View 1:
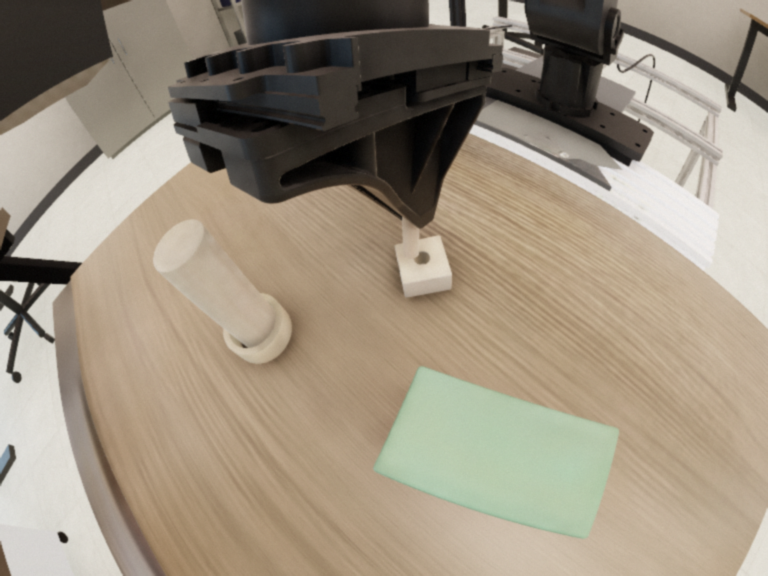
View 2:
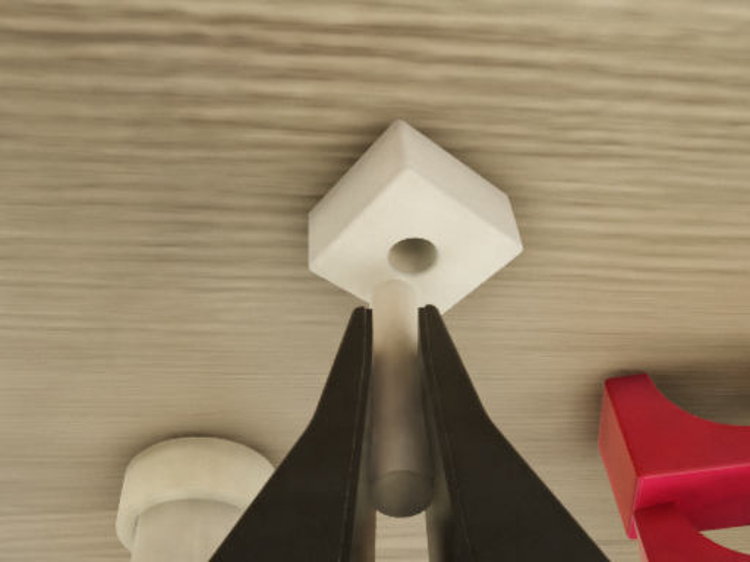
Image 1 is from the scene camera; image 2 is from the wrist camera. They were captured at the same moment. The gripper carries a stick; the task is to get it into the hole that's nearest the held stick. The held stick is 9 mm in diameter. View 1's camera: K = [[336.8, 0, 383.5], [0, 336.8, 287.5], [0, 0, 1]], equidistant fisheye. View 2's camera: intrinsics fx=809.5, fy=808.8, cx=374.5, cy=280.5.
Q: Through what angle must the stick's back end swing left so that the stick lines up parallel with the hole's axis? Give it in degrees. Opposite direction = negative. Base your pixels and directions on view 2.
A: -2
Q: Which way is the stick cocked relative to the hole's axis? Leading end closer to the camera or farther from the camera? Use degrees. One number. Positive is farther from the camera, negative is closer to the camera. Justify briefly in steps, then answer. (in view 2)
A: If it were straight, the stick would be seen about 45° from end-on
It's seen about 33° from end-on
Its back end leans 45 - 33 = 12° closer to the camera, so its leading end points farther from the camera
So: 12
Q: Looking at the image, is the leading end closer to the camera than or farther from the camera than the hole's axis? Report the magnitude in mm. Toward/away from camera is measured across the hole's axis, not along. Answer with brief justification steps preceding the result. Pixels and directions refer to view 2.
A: View 2: leading end at [393, 299], hole at [412, 258]
View 1: leading end at [410, 253], hole at [421, 257]
Let g be the gap along the axis, d the offset away from view 2's camera, and s the offset to the right in view 2
s ≈ -4.5 mm
In view 2 it looks 6.9 mm out along the axis: 0.67 g + 0.74 d + 0.02 s = 6.9
In view 1 it looks 2.8 mm out along the axis: 0.59 g - 0.66 d - 0.47 s = 2.8
Solving: g = 5.8 mm, d = 4.2 mm
So: farther, 4.2 mm
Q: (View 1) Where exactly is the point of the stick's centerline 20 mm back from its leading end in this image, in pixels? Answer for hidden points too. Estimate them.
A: [410, 225]
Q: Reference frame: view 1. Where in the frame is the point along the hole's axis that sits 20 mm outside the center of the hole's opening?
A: [419, 235]
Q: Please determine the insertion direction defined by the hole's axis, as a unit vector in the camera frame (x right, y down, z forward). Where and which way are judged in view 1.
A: [0.15, 0.51, 0.85]
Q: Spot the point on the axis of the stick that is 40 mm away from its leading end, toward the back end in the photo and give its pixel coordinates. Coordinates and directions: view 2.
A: [399, 450]
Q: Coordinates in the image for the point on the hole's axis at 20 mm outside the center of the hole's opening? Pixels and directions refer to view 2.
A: [424, 337]
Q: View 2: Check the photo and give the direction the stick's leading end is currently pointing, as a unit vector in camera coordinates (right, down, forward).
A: [0.00, -0.52, 0.85]
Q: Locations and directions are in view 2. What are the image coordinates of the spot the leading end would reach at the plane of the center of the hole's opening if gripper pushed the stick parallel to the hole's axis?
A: [391, 277]
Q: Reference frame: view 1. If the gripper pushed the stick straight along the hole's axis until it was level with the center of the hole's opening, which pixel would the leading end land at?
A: [411, 259]
